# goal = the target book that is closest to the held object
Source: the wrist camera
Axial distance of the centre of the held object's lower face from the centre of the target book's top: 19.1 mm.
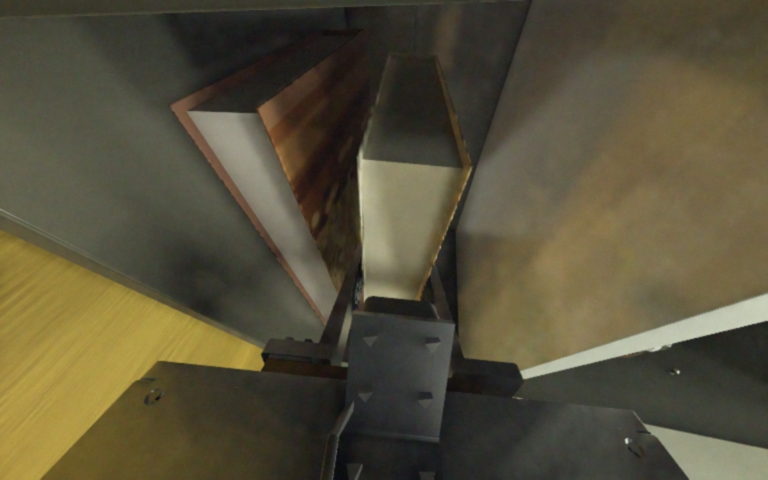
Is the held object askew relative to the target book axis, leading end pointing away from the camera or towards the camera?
Towards
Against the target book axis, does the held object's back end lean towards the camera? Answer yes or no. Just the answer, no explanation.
No
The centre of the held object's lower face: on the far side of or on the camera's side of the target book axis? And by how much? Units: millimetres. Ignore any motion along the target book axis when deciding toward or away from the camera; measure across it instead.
Unclear from this view: probably between 16.0 mm to the camera's side and 1.0 mm to the far side. A closer look or another angle would help.
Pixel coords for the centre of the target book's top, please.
[360, 214]
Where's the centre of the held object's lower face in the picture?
[375, 222]
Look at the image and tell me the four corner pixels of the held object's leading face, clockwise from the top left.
[389, 51], [379, 236], [365, 345], [356, 155]
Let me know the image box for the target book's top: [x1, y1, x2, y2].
[260, 27, 380, 335]
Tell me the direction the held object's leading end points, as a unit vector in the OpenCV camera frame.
[-1.00, -0.10, 0.01]
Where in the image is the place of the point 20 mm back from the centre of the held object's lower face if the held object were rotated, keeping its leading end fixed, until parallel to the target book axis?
[395, 224]
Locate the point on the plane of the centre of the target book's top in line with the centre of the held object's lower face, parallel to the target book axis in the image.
[357, 221]
